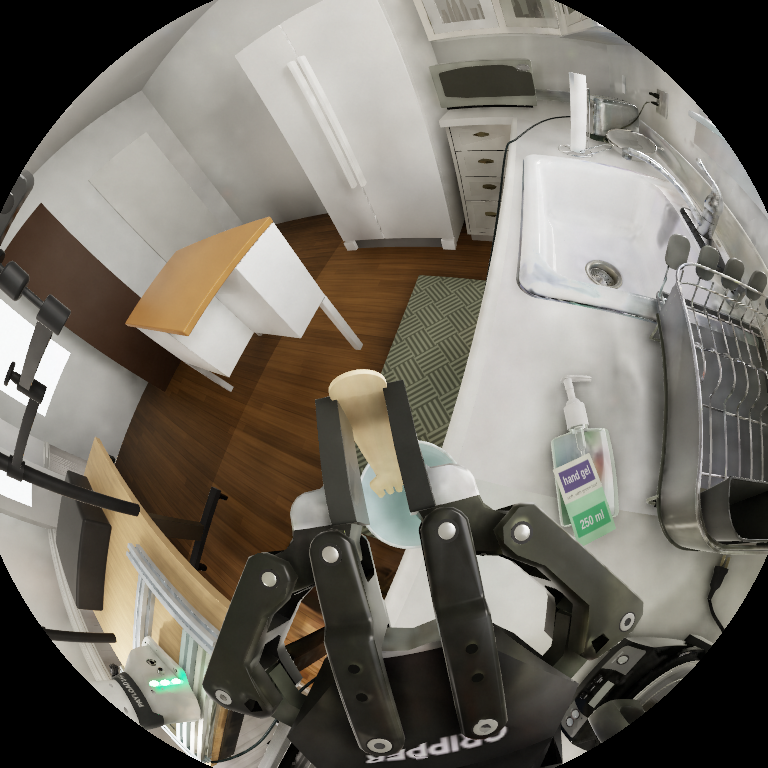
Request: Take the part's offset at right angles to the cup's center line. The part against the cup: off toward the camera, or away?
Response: away
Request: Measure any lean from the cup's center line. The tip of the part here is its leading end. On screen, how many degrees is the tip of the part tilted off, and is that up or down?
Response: 9°, down
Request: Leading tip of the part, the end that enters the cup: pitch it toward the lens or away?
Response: Toward the lens
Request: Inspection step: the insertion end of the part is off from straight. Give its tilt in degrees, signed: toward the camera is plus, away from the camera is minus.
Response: -10°
